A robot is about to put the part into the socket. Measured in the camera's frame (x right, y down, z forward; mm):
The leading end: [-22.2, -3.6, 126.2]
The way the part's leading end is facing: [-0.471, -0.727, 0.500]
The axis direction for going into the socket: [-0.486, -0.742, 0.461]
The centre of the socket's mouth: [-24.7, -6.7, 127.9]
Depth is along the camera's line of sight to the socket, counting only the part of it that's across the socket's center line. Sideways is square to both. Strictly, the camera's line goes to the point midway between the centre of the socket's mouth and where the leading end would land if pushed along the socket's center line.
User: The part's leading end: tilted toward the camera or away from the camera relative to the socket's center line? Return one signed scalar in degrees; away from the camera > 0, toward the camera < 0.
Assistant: 2
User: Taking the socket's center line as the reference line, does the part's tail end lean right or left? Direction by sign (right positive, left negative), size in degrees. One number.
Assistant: -1
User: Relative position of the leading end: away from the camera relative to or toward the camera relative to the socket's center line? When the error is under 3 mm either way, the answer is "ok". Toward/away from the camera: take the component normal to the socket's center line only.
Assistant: ok
